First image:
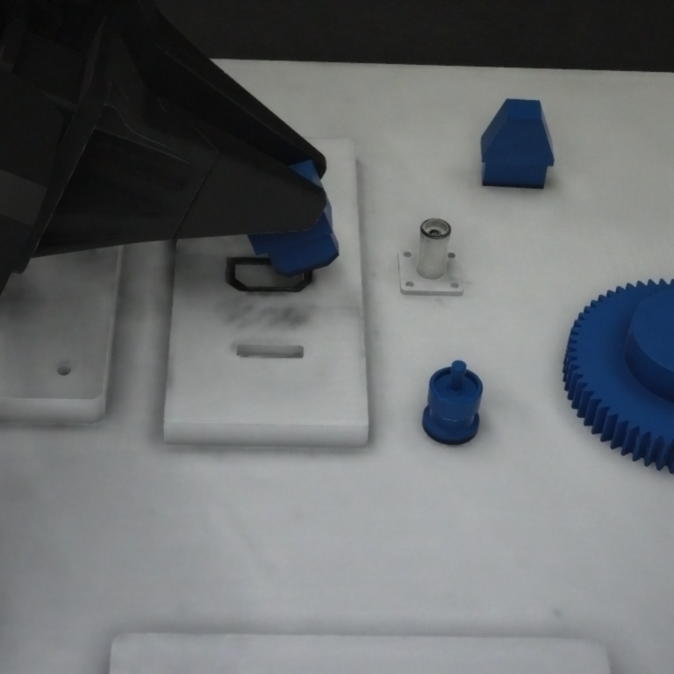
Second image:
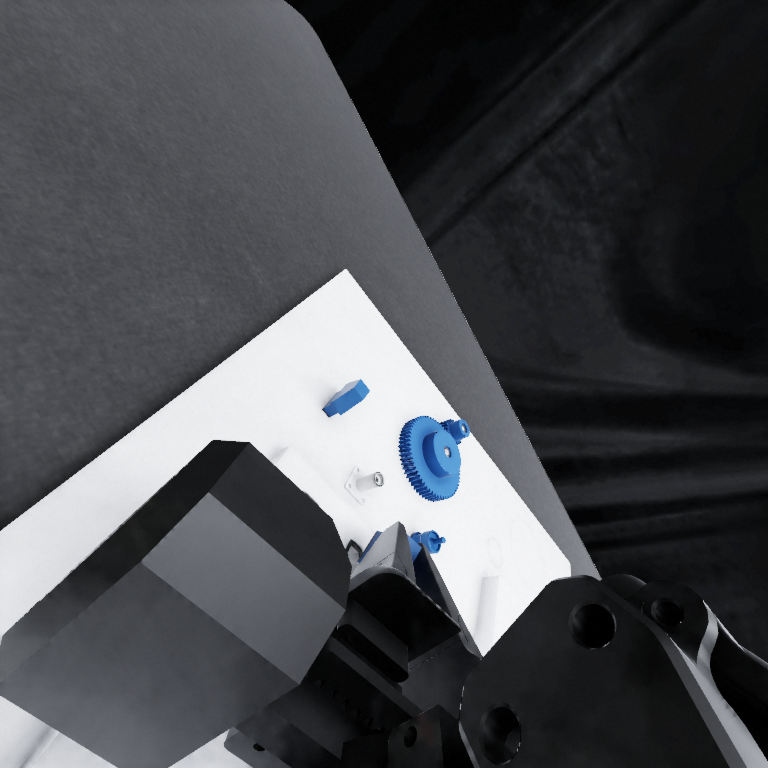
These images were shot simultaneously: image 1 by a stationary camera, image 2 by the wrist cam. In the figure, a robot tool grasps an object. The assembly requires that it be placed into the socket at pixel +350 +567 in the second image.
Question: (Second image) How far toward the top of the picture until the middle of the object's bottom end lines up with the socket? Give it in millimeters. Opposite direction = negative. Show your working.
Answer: Leading end at [372, 551], socket at [350, 567]
Gap along the axis ≈ 7.9 mm
Pushed straight in, it lands at [361, 552]
Its miss has a component of 12.5 px toward the top of the picture
Scale that way ≈ 2.2 px/mm
Offset = 12.5 / 2.2 = 5.7 mm
Final answer: -5.7

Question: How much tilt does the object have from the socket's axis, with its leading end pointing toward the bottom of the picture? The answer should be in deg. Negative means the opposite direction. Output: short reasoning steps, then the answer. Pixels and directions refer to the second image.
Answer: Leading end at [372, 551]
10 mm back along its center line: [382, 554]
If it were straight, that would be at [387, 548]
The difference has a component of 5.1 px toward the bottom of the picture
At about 2.28 px/mm, that's 5.1 / 2.28 = 2.2 mm
Its rear end leans asin(2.2 / 10) = 13° that way, so its leading end points toward the top of the picture
Final answer: -13

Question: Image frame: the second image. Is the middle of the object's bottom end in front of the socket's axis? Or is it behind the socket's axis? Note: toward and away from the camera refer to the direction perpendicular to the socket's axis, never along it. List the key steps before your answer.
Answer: The second image: leading end at [372, 551], socket at [350, 567]
The first image: leading end at [307, 261], socket at [269, 275]
Let g be the gap along the axis, d the offset away from the second image's camera, and s the offset downward in the second image
s ≈ -5.7 mm
In the second image it looks 11.7 mm out along the axis: 0.67 g + 0.74 d + 0.02 s = 11.7
In the first image it looks 3.8 mm out along the axis: 0.74 g - 0.51 d - 0.44 s = 3.8
Solving: g = 7.9 mm, d = 8.9 mm
Final answer: behind

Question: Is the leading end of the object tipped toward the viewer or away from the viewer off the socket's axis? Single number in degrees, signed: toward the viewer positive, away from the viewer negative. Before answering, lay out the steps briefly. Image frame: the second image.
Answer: Leading end at [372, 551]
10 mm back along its center line: [382, 554]
If it were straight, that would be at [387, 548]
The difference has a component of 4.3 px toward the viewer
At about 1.41 px/mm, that's 4.3 / 1.41 = 3.0 mm
Its rear end leans asin(3.0 / 10) = 17° that way, so its leading end points away from the viewer
Final answer: -17
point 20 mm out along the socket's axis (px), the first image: [270, 218]
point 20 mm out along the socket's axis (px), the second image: [379, 563]
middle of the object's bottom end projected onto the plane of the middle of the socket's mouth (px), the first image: [306, 284]

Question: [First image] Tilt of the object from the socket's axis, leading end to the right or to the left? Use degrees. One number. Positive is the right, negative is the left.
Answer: 22

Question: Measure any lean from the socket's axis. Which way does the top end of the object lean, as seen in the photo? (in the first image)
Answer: Left

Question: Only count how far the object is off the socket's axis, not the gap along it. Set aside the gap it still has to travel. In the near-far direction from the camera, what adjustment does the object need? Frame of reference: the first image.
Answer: Move it farther from the camera.

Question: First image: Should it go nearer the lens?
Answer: No
